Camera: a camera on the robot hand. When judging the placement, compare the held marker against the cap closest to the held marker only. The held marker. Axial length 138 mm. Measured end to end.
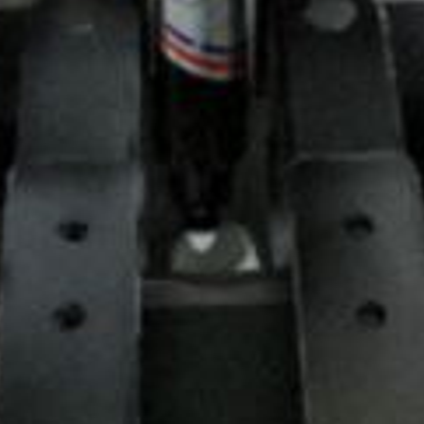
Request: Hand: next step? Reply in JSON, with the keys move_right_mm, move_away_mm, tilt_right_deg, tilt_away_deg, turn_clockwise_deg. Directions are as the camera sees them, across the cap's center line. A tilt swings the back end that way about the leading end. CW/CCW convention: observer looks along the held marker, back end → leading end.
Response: {"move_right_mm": 1.2, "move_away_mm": 4.9, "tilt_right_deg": -14, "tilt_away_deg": 3, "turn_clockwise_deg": 0}
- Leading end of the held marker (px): [201, 249]
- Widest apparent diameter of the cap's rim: 73 px
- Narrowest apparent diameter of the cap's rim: 48 px
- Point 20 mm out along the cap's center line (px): [176, 153]
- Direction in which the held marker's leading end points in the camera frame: [0.02, 0.84, 0.54]
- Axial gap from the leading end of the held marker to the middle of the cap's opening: 4.7 mm
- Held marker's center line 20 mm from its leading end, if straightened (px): [166, 151]
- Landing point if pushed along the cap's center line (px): [209, 270]
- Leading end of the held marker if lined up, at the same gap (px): [201, 227]
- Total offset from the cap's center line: 5.1 mm
